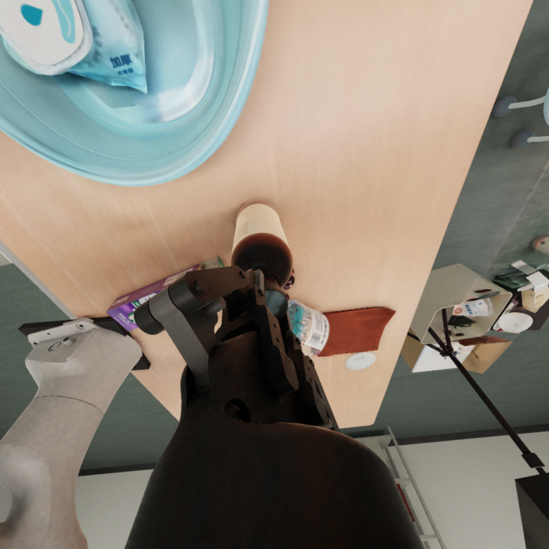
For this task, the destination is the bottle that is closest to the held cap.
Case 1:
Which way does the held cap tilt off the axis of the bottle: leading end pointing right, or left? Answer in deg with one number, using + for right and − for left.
-7

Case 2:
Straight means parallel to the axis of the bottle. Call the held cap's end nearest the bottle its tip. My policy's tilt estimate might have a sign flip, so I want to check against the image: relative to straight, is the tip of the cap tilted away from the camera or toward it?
The tip is tilted away from the camera.

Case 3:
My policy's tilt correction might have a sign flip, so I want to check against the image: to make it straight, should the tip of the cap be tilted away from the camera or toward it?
The tip should be tilted toward the camera.

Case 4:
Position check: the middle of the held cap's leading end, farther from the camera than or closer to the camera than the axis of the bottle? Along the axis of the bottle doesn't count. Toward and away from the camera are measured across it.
Closer

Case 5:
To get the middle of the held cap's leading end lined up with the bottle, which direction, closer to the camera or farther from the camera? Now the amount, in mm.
Farther, 5 mm
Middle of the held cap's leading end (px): (264, 298)
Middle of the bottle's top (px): (263, 285)
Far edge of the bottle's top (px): (264, 299)
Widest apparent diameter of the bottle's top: 35 px
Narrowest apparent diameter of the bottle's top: 29 px
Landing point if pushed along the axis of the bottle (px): (263, 281)
